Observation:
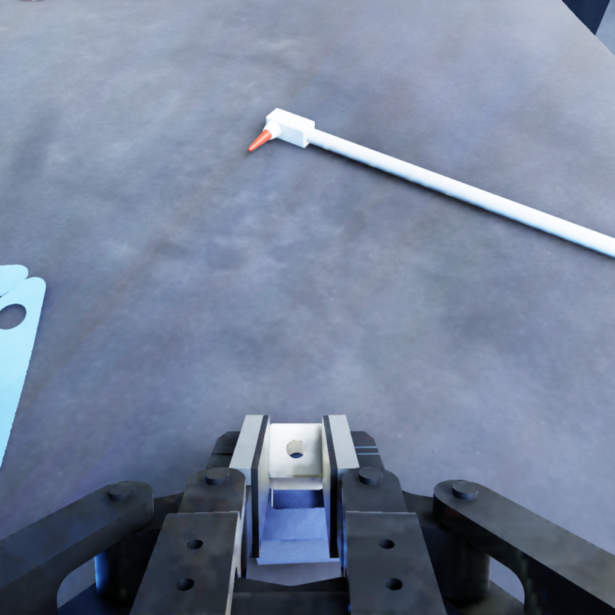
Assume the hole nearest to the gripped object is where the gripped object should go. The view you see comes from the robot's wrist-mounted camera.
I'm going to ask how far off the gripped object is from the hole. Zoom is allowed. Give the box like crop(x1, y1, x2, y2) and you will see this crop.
crop(200, 410, 340, 550)
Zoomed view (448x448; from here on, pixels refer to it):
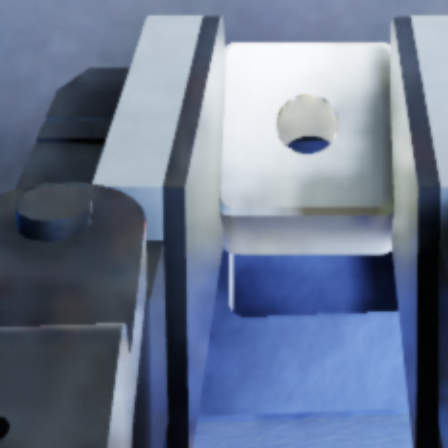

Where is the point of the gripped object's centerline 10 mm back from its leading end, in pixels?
[307, 131]

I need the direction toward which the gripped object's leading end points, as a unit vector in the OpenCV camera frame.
[0.00, 0.60, 0.80]

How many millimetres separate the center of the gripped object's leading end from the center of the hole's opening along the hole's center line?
6.8 mm

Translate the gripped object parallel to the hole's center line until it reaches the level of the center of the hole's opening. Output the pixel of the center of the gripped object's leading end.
[310, 196]

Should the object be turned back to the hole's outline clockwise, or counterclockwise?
counterclockwise

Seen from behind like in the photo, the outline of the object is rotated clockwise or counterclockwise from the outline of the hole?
clockwise

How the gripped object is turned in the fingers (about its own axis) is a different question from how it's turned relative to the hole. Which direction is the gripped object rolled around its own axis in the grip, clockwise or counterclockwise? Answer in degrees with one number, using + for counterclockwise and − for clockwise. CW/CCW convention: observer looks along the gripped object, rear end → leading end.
0

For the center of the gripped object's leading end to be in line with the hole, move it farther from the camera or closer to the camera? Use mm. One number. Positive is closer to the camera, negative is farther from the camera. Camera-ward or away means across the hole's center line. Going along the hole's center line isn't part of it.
2.9

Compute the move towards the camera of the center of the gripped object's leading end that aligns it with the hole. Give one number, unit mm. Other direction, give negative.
2.9
